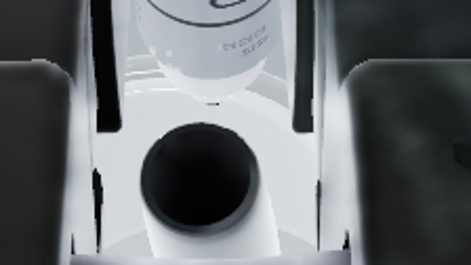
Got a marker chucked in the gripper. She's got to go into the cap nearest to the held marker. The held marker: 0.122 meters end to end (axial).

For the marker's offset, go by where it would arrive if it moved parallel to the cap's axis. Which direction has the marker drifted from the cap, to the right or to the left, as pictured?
It has drifted to the right.
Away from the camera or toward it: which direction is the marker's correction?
Away from the camera.
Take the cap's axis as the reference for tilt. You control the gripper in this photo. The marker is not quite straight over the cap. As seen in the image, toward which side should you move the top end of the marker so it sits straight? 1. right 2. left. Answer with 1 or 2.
2
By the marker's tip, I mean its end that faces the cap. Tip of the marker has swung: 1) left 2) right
1
